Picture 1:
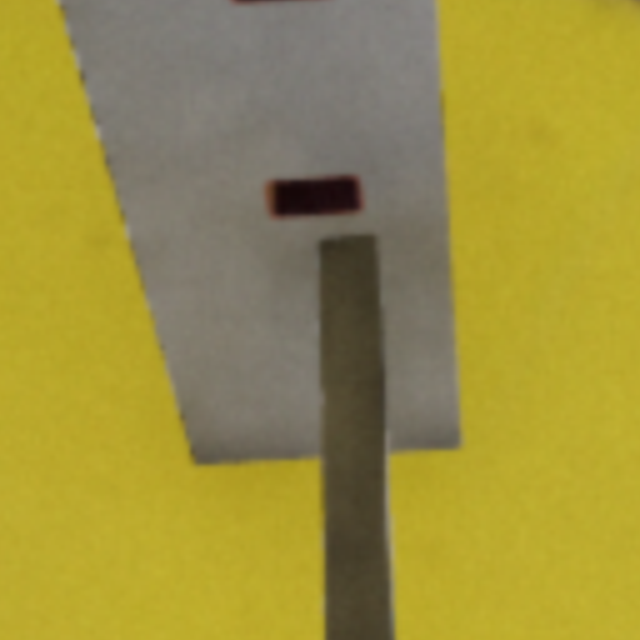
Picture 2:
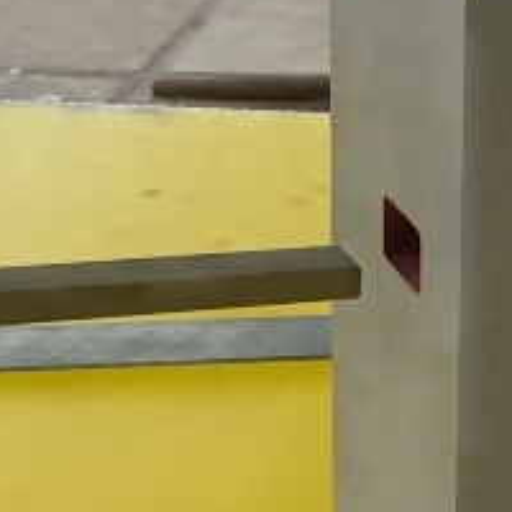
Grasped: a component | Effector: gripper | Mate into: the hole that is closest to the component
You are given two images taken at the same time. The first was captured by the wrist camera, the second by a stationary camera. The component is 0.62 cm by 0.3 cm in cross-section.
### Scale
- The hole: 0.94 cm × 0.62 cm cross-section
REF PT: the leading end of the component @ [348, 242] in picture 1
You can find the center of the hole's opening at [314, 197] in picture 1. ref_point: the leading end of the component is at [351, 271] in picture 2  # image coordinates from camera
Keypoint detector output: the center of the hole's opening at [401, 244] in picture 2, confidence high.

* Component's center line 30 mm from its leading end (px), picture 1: [355, 486]
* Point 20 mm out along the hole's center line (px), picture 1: [318, 359]
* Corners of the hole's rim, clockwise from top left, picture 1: [266, 182], [356, 176], [360, 211], [272, 217]
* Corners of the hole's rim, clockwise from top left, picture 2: [383, 193], [420, 233], [419, 297], [383, 254]
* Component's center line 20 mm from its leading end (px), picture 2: [126, 287]
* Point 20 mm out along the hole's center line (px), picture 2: [185, 276]
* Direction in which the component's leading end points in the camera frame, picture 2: [0.94, -0.02, 0.34]
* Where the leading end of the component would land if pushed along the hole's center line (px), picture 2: [415, 261]
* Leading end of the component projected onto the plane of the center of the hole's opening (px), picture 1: [347, 196]
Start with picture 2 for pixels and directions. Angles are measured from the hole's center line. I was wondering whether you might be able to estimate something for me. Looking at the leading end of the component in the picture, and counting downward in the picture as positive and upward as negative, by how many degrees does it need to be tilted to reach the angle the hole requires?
-4.3°
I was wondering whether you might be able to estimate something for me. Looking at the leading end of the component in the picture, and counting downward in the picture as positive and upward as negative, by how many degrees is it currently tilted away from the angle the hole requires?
+4.3°
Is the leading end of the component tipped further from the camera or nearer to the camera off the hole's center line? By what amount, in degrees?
Further, 2.0°
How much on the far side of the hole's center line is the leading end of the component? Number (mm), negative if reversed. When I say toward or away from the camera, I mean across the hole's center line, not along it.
-3
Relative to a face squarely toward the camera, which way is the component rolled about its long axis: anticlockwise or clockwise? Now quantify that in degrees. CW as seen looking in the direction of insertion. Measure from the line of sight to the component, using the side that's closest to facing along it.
Clockwise, 21.9°
